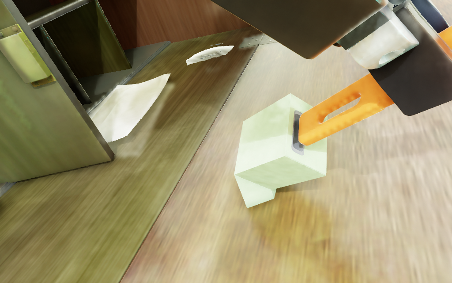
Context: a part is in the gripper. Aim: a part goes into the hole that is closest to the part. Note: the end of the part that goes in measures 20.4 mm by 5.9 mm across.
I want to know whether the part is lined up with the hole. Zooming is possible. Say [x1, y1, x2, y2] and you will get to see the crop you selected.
[270, 70, 410, 210]
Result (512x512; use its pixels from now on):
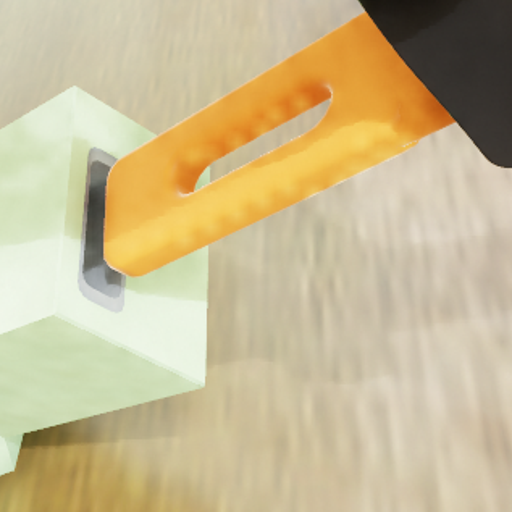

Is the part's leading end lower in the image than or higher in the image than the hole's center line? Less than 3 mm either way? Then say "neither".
neither

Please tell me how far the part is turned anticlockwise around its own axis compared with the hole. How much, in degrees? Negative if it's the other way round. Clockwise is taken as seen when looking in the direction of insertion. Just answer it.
-1

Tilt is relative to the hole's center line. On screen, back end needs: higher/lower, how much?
Lower, 4°

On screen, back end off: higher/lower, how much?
Higher, 4°
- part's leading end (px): (114, 224)
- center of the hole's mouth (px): (105, 227)
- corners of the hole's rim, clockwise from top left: (91, 156), (128, 177), (120, 302), (81, 282)
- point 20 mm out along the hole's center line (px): (209, 182)
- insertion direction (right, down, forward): [-0.54, 0.30, 0.79]
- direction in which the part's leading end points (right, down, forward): [-0.52, 0.36, 0.78]
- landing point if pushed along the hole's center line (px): (106, 228)
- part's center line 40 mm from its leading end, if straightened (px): (350, 121)
